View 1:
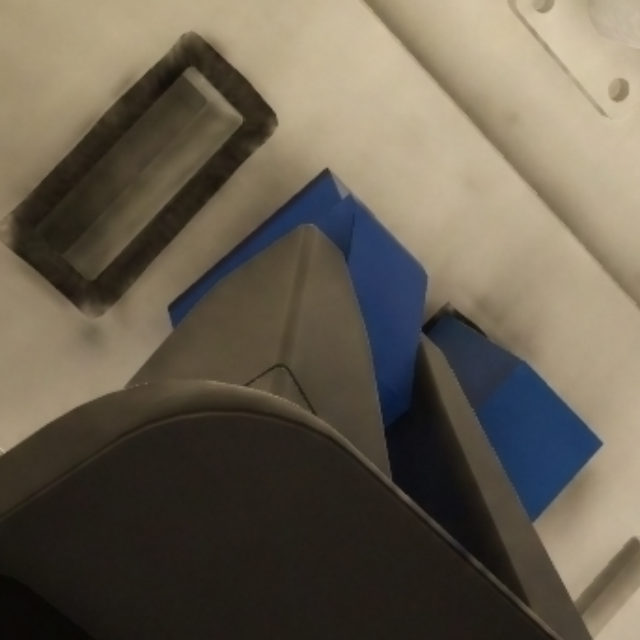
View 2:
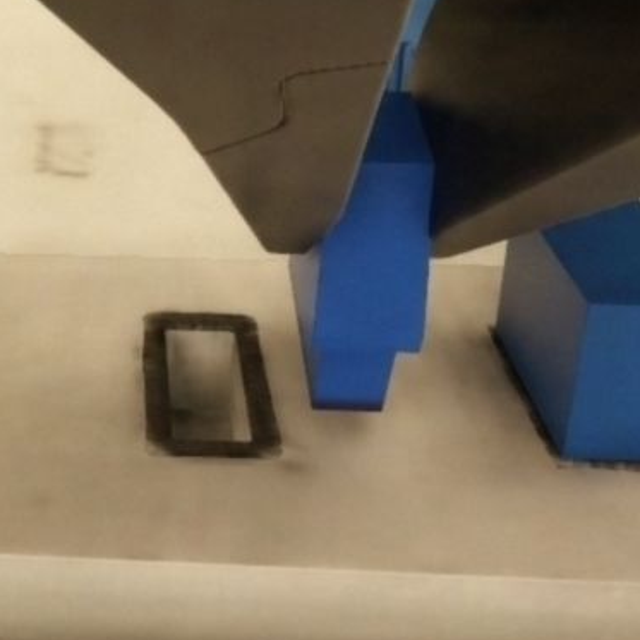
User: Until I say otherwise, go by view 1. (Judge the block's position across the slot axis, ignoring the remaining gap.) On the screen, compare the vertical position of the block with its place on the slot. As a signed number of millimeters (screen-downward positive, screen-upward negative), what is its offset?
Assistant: +7.6 mm
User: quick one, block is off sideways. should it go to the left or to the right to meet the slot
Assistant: to the left
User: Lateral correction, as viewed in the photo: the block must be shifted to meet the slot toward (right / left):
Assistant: Left
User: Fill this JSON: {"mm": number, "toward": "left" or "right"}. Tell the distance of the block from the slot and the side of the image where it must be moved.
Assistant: {"mm": 9.9, "toward": "left"}
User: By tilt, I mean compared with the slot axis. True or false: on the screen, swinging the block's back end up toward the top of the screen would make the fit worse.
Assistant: False
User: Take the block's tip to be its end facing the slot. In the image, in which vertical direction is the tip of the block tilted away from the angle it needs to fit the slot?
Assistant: Up
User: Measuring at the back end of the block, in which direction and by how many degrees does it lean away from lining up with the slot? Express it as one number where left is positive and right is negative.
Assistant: +11°
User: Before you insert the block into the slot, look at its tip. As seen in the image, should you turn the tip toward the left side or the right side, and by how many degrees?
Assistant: The left side, 11 degrees
